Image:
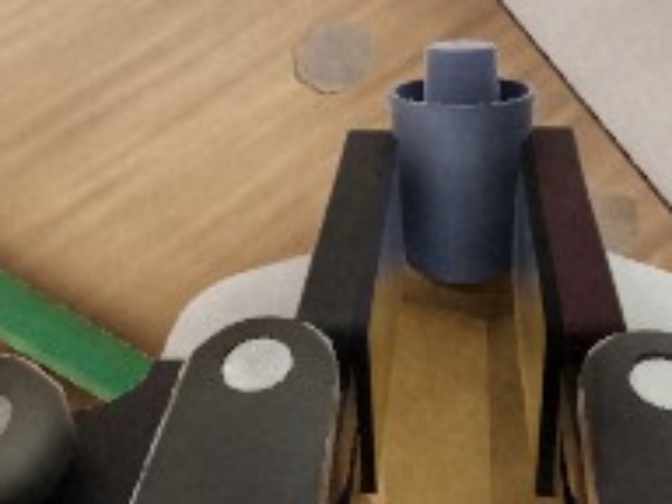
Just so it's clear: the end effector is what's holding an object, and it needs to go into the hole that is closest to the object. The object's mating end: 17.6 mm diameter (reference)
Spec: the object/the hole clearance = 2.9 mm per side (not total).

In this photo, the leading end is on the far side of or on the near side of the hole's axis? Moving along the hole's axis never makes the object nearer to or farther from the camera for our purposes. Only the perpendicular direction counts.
Near side
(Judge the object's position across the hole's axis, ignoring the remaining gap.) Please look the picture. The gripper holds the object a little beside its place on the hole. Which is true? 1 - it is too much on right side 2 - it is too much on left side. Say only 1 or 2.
2
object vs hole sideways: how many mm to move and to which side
3.8 mm, right
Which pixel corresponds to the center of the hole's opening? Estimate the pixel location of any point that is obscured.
(489, 256)
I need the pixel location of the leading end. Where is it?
(462, 258)
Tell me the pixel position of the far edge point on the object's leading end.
(462, 235)
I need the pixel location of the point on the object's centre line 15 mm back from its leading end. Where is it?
(461, 148)
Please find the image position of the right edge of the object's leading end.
(519, 259)
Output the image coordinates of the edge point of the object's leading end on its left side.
(405, 257)
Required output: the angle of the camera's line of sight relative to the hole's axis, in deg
64
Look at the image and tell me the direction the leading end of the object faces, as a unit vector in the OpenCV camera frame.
[0.03, 0.97, 0.24]
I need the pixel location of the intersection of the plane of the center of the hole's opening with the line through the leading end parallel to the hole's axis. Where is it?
(463, 307)
